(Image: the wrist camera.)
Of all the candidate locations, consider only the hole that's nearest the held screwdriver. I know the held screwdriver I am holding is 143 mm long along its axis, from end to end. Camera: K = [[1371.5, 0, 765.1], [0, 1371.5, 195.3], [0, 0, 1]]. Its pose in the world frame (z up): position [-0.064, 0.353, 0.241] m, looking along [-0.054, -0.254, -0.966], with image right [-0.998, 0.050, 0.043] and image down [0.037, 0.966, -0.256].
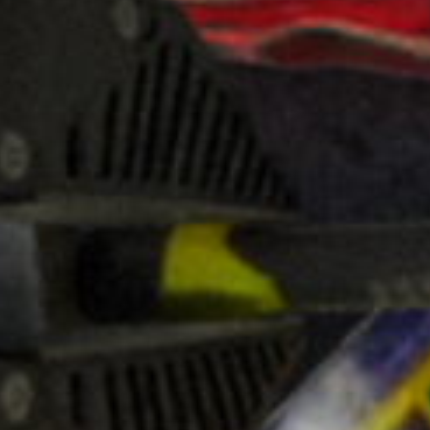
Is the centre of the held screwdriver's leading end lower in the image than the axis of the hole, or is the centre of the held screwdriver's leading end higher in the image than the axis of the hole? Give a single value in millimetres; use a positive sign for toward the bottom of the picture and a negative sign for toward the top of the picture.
0
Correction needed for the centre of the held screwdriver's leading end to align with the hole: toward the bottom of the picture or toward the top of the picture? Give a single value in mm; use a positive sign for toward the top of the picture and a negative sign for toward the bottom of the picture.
0
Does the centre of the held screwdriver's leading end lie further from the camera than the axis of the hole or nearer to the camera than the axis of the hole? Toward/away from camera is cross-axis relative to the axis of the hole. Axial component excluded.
nearer
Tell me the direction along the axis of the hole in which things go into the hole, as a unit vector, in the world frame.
[1.00, 0.00, 0.00]
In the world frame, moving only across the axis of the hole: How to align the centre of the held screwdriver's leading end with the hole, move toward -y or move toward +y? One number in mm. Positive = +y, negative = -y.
-1
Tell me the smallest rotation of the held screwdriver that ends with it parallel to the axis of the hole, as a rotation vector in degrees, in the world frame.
[0, 0, 1]
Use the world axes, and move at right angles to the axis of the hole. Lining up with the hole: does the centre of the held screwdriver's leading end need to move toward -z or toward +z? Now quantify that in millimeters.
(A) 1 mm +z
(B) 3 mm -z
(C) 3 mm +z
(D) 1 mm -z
B
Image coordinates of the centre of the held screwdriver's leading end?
(93, 276)
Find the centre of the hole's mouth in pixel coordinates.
(97, 274)
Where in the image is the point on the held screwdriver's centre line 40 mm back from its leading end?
(375, 268)
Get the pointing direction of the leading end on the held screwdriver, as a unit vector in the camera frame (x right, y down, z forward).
[-1.00, 0.03, -0.05]
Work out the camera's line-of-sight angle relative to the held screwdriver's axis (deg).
66.7°
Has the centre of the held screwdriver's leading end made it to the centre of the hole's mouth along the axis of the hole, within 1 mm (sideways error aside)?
yes
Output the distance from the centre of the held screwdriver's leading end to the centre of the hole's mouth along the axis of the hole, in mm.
1 mm
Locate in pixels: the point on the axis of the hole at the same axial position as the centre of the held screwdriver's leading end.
(101, 274)
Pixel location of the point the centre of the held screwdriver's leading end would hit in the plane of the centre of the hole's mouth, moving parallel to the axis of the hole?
(89, 276)
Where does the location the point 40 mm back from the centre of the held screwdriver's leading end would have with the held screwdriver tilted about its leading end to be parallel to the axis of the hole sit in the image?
(375, 265)
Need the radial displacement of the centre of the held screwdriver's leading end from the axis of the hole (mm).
3 mm
